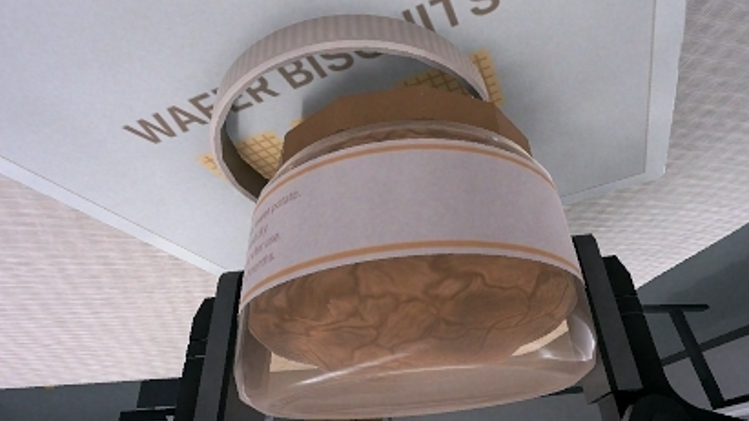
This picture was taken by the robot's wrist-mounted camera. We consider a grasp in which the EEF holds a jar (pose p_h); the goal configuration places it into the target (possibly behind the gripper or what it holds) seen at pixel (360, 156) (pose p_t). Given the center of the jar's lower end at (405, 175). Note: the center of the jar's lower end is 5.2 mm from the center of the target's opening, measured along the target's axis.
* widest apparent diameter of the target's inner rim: 266 px
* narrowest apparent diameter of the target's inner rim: 171 px
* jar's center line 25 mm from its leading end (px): (410, 250)
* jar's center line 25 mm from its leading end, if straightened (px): (415, 247)
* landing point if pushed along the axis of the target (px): (403, 162)
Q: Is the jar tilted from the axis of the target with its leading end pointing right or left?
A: right
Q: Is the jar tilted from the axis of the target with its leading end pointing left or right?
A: right
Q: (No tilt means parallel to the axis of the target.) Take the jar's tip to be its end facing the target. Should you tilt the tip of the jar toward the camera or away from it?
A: away
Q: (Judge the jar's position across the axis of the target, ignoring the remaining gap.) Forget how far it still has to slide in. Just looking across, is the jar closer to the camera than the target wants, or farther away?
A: farther away
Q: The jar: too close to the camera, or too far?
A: Too far
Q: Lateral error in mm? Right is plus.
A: 12.8 mm
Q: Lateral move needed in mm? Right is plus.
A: -12.8 mm
